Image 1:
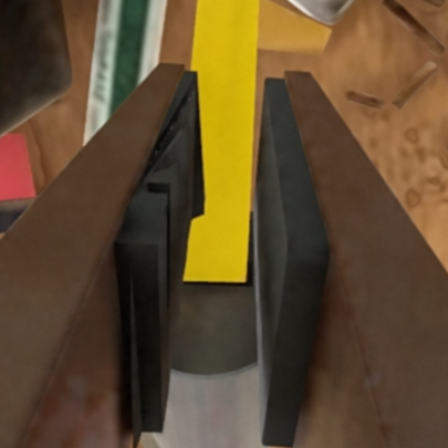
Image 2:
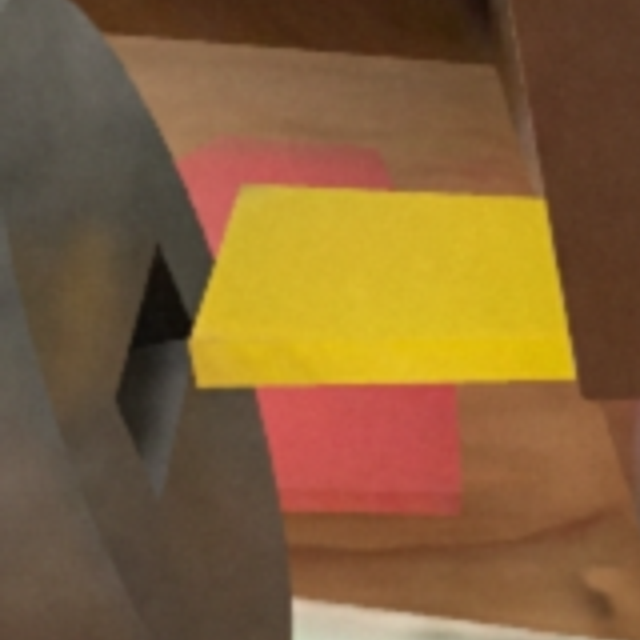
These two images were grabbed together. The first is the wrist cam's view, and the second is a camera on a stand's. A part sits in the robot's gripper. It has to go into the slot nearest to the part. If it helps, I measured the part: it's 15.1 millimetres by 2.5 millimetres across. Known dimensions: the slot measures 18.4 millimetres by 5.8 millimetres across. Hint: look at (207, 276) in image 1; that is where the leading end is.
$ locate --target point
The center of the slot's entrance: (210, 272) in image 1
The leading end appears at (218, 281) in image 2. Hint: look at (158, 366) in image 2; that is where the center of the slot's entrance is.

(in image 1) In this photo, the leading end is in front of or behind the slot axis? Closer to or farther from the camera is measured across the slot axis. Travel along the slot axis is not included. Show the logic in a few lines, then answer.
Image 1: leading end at (207, 276), slot at (210, 272)
Image 2: leading end at (218, 281), slot at (158, 366)
Let g be the gap along the axis, d the offset away from image 1's camera, and s the offset to the right in image 1
s ≈ -0.7 mm
In image 1 it looks -0.7 mm out along the axis: 0.57 g + 0.82 d + 0.01 s = -0.7
In image 2 it looks 3.8 mm out along the axis: 0.97 g + 0.13 d - 0.2 s = 3.8
Solving: g = 4.3 mm, d = -3.8 mm
Final answer: In front
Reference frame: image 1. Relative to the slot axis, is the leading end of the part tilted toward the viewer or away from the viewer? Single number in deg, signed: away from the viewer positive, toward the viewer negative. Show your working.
If it were straight, the part would be seen about 34° from end-on
It's seen about 46° from end-on
Its rear end leans 46 - 34 = 12° away from the viewer, so its leading end points toward the viewer
Final answer: -12
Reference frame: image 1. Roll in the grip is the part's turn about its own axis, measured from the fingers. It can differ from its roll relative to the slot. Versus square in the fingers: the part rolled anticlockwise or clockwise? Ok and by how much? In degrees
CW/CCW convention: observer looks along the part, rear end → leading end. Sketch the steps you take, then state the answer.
Across its leading end, its midline runs from (169, 276) to (244, 276)
Square in the fingers, that would run from (170, 273) to (245, 279)
So it's rolled about 6° anticlockwise
Final answer: 6 deg anticlockwise
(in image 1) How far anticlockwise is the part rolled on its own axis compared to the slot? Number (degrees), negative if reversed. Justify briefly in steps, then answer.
Across its leading end, its midline runs from (169, 276) to (244, 276)
Matched to the slot, that would run from (170, 272) to (245, 280)
So it's rolled about 7° anticlockwise
Final answer: +7
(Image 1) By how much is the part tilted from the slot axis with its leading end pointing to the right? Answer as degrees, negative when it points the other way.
-7
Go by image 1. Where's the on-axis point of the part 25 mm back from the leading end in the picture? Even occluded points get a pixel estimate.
(216, 166)
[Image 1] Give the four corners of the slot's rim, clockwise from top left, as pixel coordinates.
(171, 258), (253, 262), (253, 286), (165, 283)
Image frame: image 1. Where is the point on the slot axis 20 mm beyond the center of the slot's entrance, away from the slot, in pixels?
(206, 205)
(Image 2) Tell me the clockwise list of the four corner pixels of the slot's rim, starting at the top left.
(157, 241), (197, 336), (159, 502), (114, 400)
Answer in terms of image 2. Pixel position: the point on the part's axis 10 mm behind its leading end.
(429, 284)
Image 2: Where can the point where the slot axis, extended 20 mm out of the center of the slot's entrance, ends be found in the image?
(558, 285)
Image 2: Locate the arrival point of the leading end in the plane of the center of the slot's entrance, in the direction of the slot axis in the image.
(130, 299)
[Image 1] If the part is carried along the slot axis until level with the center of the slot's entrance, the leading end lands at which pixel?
(208, 289)
